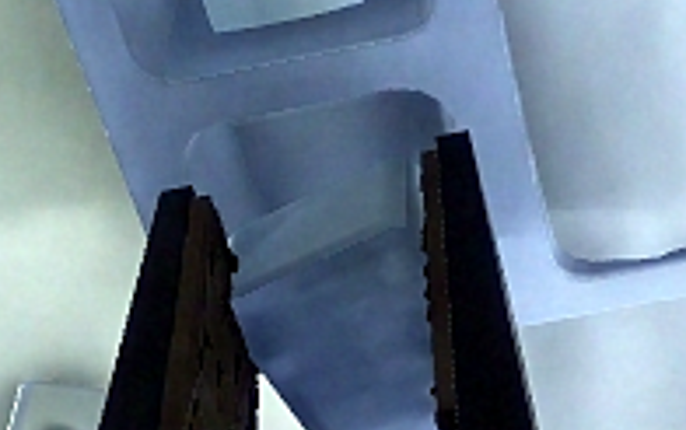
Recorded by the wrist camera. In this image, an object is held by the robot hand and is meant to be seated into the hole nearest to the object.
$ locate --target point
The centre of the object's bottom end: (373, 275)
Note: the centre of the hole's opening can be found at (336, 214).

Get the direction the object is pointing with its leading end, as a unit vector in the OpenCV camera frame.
[-0.03, -0.49, 0.87]

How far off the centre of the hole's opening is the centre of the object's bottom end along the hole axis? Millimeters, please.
14 mm

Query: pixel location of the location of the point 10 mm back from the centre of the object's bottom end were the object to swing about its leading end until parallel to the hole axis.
(373, 324)

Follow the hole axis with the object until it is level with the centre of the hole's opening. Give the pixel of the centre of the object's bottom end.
(373, 214)

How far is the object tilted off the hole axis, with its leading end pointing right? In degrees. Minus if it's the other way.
1

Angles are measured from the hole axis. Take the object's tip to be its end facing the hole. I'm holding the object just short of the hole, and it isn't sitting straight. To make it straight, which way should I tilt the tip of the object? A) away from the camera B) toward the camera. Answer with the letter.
B

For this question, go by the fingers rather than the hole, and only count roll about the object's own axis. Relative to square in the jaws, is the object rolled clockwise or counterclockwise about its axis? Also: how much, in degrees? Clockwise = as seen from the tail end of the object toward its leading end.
16 deg counterclockwise

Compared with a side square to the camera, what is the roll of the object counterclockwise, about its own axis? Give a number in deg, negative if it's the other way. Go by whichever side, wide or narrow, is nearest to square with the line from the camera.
30
